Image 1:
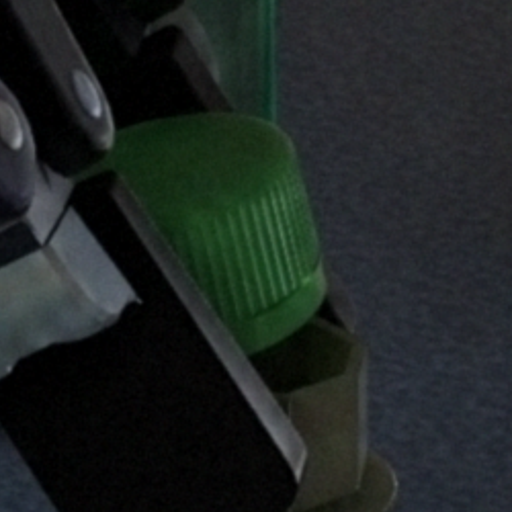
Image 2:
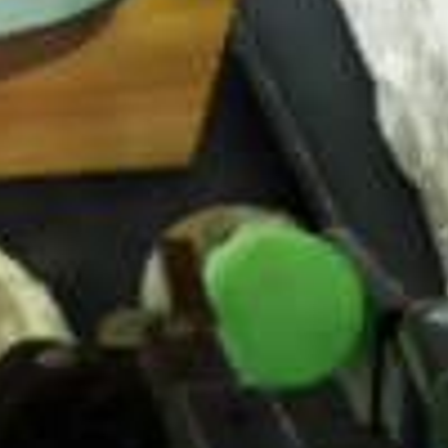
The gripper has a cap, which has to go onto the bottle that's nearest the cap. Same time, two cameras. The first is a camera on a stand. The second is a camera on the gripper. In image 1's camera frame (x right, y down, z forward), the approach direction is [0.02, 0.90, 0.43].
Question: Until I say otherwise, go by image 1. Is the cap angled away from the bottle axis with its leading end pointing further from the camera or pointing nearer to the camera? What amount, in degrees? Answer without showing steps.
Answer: 1 deg further
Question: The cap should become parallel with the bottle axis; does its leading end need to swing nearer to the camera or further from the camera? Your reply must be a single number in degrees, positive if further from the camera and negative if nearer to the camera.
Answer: -1
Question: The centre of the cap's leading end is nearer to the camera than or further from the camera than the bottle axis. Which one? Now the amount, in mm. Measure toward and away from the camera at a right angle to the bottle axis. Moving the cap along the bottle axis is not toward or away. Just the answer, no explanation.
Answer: 1.9 mm further
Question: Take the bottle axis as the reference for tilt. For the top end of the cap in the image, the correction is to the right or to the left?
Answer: right
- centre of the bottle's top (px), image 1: (260, 354)
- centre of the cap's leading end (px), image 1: (193, 314)
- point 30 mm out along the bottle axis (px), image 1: (259, 61)
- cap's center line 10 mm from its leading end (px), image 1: (170, 220)
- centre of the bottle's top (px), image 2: (267, 265)
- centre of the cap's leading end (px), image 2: (268, 299)
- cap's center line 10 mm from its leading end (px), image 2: (280, 306)
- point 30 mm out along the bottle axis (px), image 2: (294, 241)
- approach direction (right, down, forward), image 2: [0.04, 0.17, 0.99]
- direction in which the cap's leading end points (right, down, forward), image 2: [-0.02, -0.04, 1.00]
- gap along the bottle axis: 3.4 mm
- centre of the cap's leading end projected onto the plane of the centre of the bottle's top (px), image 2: (265, 301)
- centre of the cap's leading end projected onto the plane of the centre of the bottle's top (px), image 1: (193, 346)
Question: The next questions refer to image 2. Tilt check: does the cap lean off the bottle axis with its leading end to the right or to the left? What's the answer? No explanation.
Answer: left
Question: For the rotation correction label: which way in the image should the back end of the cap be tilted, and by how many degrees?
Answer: Left, 3°
